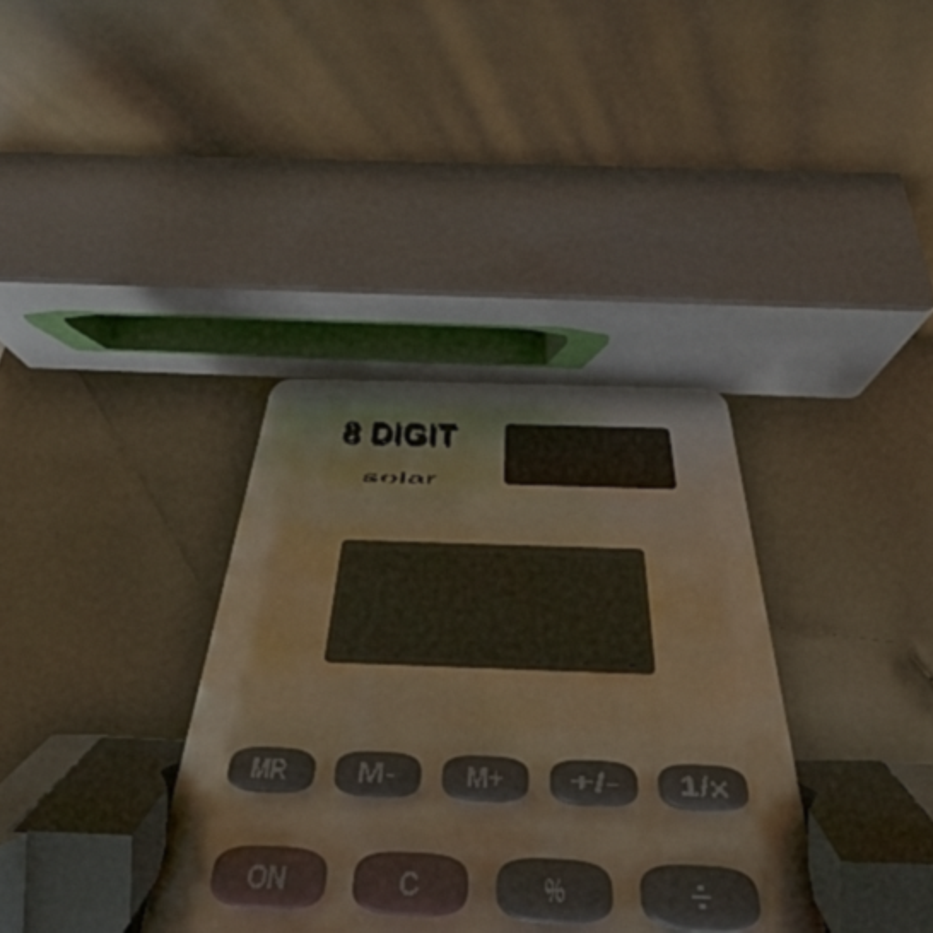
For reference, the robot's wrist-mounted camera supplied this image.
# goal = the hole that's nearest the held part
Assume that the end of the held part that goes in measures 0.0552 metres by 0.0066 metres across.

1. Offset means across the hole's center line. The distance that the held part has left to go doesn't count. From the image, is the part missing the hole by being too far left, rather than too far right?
No
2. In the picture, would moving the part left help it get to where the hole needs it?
Yes
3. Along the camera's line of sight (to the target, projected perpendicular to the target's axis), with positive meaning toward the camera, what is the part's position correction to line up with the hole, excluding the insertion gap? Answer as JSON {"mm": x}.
{"mm": 7.0}
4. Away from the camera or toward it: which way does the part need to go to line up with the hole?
toward
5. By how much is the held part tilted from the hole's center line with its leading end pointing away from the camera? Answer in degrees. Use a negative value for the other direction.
8
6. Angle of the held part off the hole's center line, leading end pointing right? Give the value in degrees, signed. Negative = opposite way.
0
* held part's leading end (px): (496, 390)
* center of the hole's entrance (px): (316, 339)
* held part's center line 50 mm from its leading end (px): (483, 897)
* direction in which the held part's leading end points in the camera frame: [0.04, -0.76, 0.65]
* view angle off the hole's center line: 63°
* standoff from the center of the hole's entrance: 0.9 mm
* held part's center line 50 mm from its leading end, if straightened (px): (474, 895)
